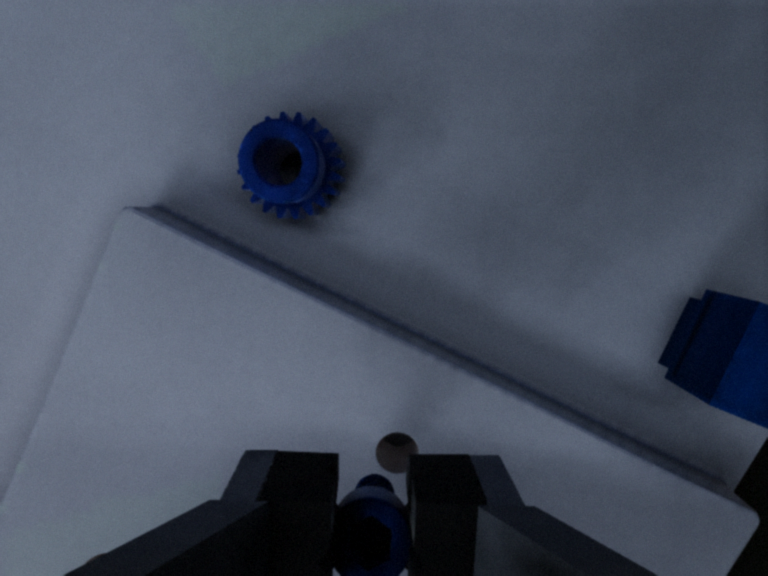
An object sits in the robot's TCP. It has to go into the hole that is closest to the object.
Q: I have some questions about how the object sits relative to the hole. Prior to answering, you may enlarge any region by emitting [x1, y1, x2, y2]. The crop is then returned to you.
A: [260, 326, 510, 576]
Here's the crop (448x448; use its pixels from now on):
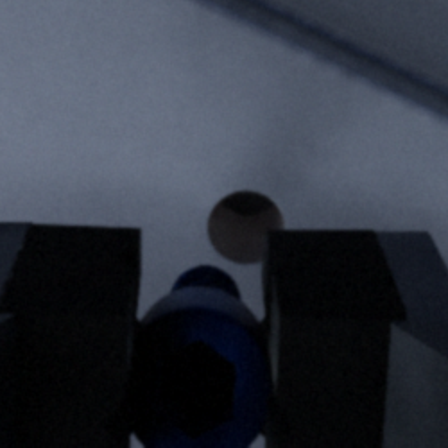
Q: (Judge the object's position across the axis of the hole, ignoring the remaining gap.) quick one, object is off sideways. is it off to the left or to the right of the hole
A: to the left
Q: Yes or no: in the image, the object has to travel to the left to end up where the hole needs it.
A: No
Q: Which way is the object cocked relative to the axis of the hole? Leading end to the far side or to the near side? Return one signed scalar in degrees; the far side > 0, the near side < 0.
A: 15
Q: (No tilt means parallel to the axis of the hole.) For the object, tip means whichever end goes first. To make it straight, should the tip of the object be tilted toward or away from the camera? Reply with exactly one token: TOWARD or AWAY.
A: TOWARD
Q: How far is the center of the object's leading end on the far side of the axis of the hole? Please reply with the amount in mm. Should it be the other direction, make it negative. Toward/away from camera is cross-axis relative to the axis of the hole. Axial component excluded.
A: 3.9
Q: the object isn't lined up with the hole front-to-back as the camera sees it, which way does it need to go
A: forward, toward the camera
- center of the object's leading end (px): (205, 301)
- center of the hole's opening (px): (246, 228)
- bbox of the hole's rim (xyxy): [208, 192, 283, 263]
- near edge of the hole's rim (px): (249, 191)
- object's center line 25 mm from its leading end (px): (198, 375)
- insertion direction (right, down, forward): [0.04, -0.13, 0.99]
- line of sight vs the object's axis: 13 degrees
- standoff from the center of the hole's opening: 11.1 mm
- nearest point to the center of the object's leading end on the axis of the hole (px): (244, 271)
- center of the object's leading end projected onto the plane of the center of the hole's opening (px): (210, 255)
